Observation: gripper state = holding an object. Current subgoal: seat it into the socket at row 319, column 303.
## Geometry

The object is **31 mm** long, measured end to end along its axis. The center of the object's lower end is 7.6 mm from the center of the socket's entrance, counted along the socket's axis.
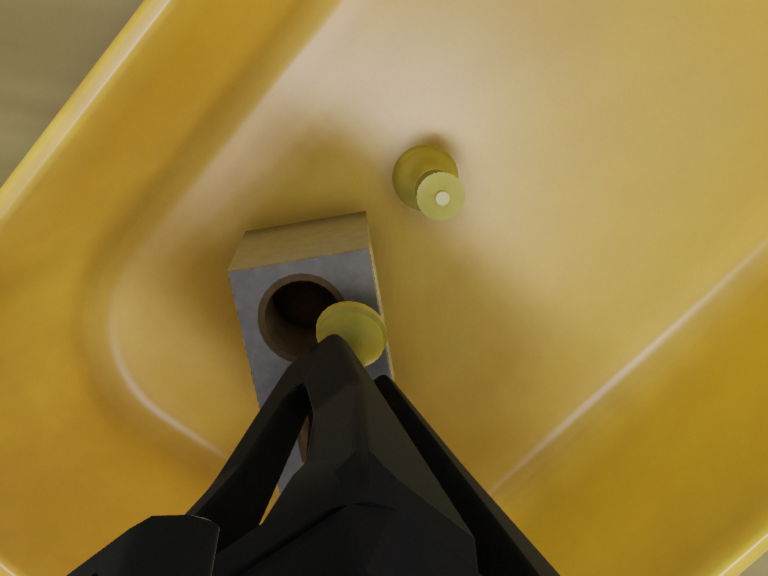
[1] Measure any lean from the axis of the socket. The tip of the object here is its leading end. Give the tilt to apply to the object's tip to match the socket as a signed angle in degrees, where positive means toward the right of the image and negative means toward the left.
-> -4°
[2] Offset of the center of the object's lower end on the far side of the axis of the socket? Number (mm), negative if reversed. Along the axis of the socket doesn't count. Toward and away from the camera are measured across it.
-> -1.1
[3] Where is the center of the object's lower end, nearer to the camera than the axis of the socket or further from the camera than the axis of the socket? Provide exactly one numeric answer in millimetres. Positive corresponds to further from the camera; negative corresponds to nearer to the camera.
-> -1.1
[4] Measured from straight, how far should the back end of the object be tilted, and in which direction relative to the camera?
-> 20°, toward the camera
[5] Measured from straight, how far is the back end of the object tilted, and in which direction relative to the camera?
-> 20°, away from the camera
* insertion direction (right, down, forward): [-0.04, -0.32, 0.95]
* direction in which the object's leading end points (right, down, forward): [0.06, -0.61, 0.79]
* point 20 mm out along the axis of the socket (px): (298, 353)
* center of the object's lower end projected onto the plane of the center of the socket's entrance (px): (351, 318)
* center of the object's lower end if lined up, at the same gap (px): (301, 331)
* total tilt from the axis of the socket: 20 degrees
